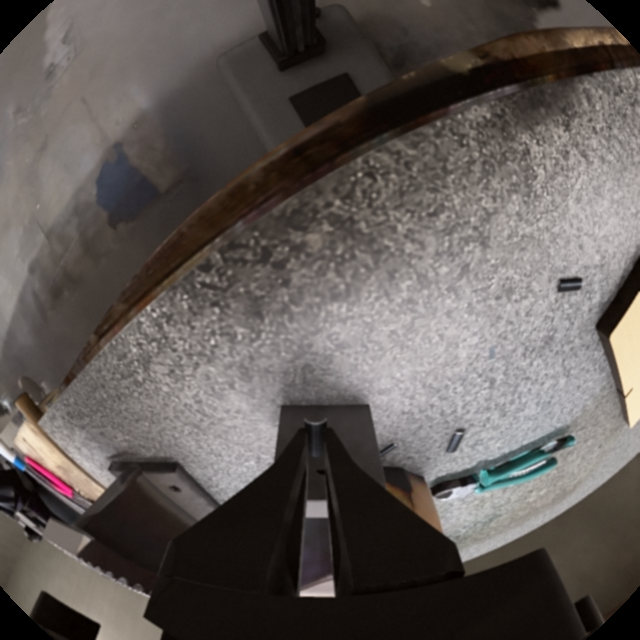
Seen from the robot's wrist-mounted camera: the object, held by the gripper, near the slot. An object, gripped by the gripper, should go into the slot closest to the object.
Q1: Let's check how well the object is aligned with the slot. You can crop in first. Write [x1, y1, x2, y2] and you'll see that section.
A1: [260, 380, 380, 500]
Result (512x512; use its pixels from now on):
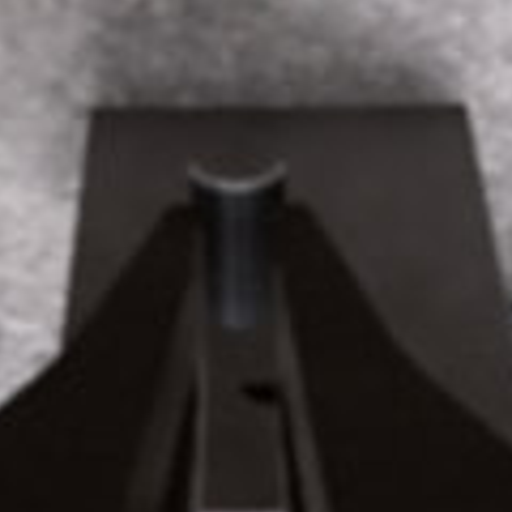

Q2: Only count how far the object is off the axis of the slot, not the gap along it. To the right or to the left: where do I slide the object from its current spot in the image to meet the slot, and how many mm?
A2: To the right, 3.9 mm

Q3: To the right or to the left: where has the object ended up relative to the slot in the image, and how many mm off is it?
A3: To the left, 3.9 mm

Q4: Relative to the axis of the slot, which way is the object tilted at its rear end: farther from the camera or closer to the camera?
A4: Closer

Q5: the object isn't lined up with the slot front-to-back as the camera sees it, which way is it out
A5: forward, toward the camera
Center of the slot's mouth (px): [276, 394]
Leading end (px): [242, 318]
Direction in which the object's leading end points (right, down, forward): [0.01, 0.86, 0.51]

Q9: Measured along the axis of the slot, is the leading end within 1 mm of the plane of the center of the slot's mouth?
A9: No
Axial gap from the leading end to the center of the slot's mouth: 18.2 mm
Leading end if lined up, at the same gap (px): [280, 300]
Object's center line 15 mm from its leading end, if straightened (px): [242, 224]
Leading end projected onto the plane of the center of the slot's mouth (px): [241, 411]
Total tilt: 4.4°
